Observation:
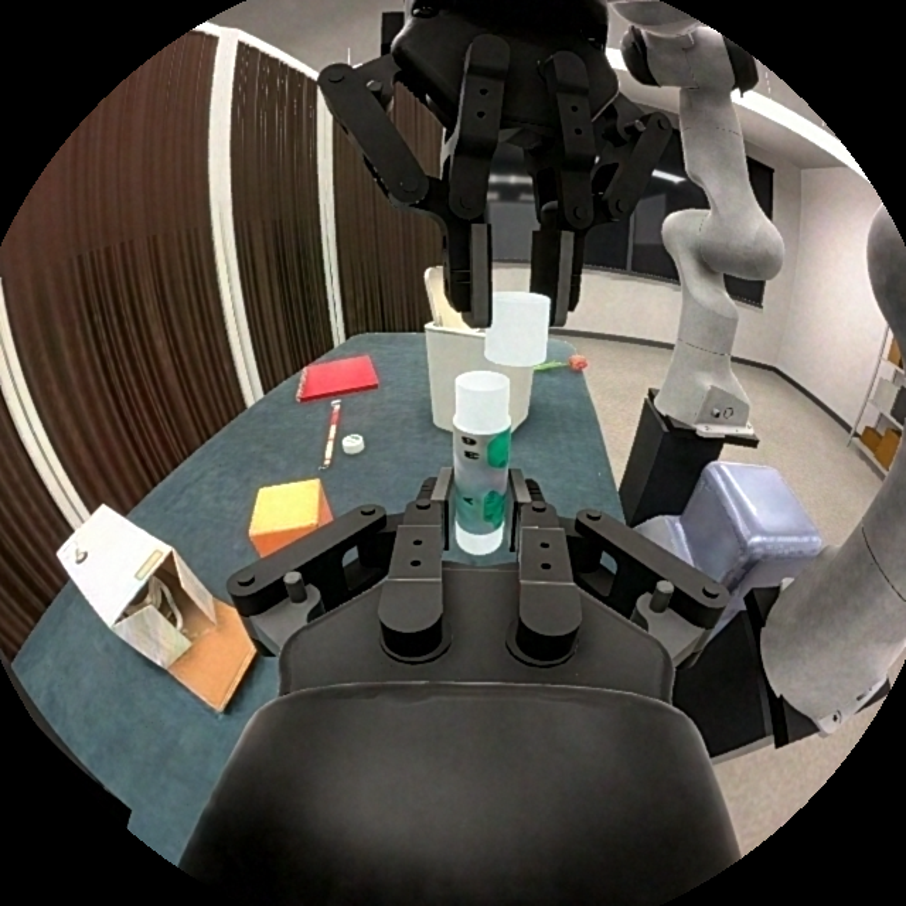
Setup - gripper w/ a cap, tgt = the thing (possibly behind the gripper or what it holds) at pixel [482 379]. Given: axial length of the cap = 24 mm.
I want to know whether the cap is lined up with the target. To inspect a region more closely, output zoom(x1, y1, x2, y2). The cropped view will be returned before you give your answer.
zoom(410, 240, 620, 450)
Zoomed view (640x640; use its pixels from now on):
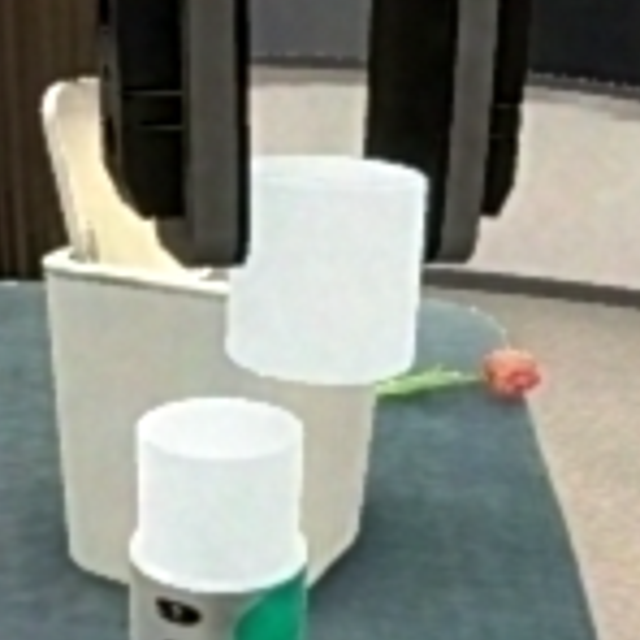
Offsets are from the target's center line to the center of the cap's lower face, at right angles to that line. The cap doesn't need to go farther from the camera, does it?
No, it doesn't.
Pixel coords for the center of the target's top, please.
(220, 424)
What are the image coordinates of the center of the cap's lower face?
(319, 354)
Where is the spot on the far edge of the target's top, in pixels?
(224, 395)
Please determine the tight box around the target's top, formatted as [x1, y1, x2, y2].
[136, 395, 303, 458]
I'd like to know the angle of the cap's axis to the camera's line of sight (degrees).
72°
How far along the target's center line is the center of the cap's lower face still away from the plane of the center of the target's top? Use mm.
7 mm
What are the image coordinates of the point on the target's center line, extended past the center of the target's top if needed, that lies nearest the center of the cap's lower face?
(221, 373)
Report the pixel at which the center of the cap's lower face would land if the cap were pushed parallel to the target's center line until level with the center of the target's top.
(317, 402)
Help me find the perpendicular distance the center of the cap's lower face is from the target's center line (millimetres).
15 mm
